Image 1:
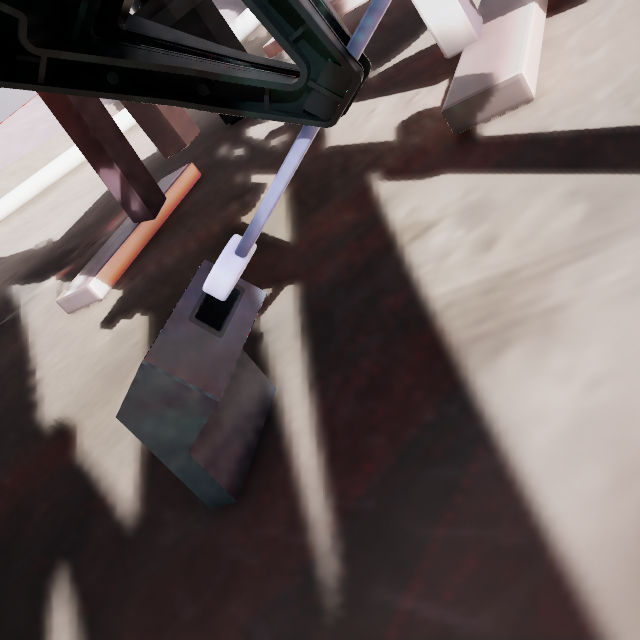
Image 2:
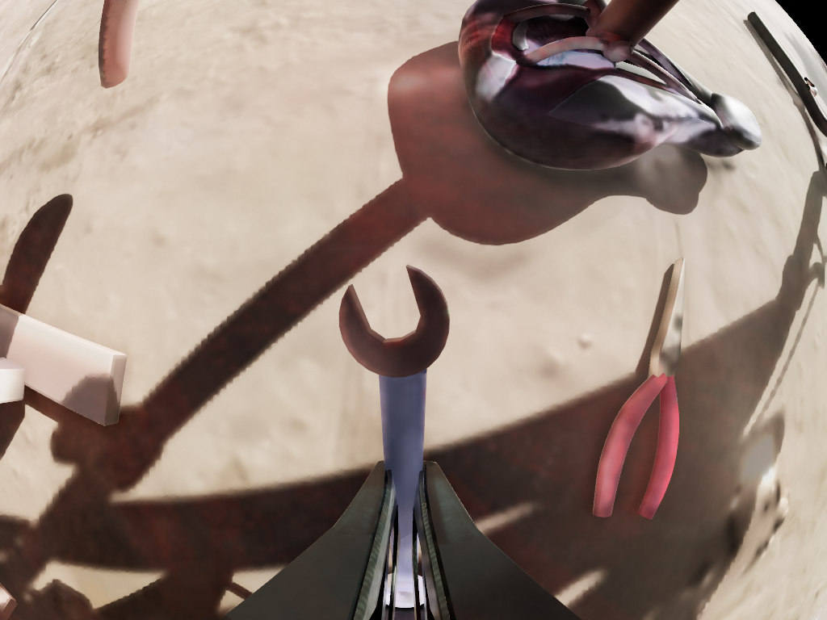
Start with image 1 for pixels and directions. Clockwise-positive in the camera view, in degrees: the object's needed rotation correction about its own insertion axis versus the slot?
-3°

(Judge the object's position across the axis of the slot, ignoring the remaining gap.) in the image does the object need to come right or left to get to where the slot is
right

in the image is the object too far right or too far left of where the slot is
too far left

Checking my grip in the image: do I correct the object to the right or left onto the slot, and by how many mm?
Right, 2 mm

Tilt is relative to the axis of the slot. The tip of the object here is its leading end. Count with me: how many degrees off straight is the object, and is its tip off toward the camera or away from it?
7 degrees, toward the camera.

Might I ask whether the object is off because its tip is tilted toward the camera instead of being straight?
Yes

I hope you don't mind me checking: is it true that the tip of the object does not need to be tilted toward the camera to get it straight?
Yes
